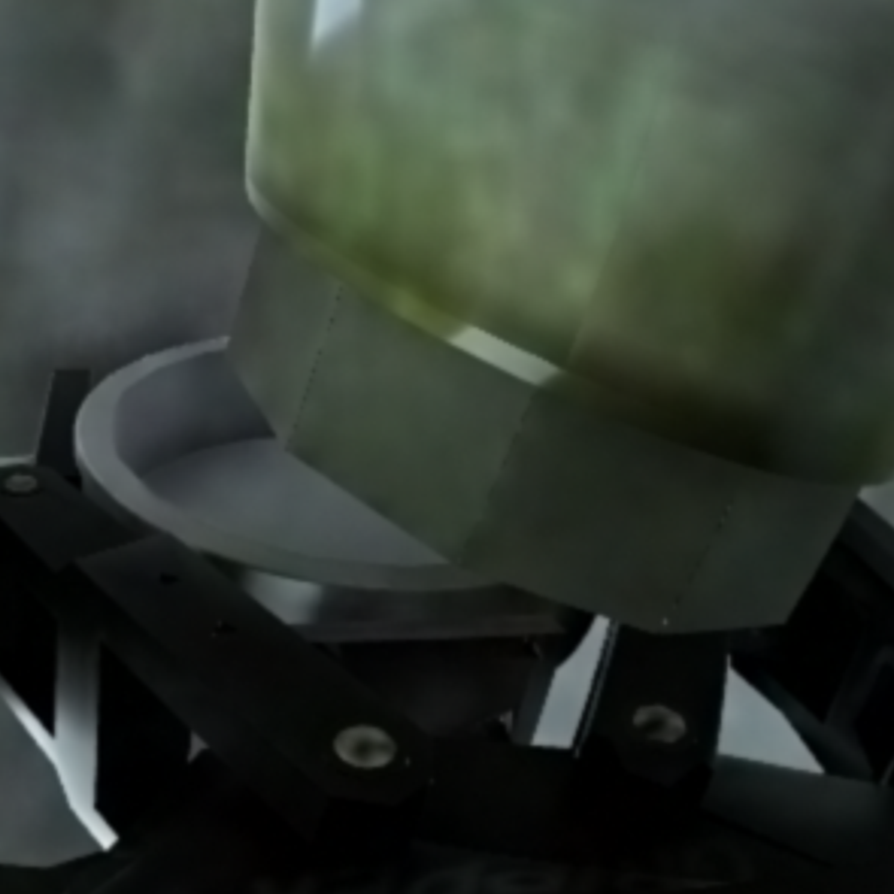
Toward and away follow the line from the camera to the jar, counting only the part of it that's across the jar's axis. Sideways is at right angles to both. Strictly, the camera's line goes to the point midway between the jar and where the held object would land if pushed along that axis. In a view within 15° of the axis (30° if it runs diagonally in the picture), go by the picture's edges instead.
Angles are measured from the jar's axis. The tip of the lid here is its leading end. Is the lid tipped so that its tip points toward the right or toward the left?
Its tip points toward the left.

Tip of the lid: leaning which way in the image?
Left

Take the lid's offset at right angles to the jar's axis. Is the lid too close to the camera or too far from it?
Too far

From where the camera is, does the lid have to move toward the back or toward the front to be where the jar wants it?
front

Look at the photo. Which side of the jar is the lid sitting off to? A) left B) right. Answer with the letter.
A

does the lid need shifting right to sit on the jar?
yes
